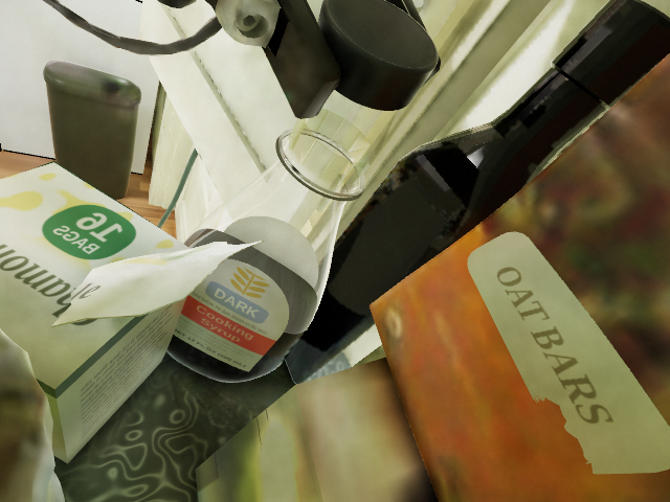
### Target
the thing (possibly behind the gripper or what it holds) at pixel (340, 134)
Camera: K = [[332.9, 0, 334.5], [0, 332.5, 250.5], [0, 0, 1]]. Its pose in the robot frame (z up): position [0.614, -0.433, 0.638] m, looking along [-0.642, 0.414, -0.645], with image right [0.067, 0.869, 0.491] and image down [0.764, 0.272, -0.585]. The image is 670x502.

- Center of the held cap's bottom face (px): [363, 72]
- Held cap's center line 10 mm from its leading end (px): [376, 44]
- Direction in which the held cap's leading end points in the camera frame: [-0.36, 0.47, 0.81]
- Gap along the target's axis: 22 mm
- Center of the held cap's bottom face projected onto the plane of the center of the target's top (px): [332, 126]

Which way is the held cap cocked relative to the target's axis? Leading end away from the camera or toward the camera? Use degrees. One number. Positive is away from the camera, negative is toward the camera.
13.1

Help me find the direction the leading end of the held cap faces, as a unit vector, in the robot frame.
[-0.19, 0.15, -0.97]

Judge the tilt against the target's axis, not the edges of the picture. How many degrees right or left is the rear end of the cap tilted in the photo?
4.8° left.

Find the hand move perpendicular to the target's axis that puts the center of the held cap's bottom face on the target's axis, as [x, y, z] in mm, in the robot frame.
[3.8, 3.4, 0.0]

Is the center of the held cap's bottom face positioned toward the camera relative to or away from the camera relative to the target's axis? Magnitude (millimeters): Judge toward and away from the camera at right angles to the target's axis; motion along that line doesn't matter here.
Away, 2 mm

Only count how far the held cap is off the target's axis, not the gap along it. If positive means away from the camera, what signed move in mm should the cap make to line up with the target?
-2 mm

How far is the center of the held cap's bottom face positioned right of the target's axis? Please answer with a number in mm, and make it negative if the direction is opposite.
-4

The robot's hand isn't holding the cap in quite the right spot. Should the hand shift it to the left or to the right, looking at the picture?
It should shift it to the right.

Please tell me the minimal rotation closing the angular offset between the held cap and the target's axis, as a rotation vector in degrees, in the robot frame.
[-9, -11, 0]

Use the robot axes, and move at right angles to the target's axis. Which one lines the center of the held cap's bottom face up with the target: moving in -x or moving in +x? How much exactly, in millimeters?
+x, 4 mm
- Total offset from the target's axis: 5 mm
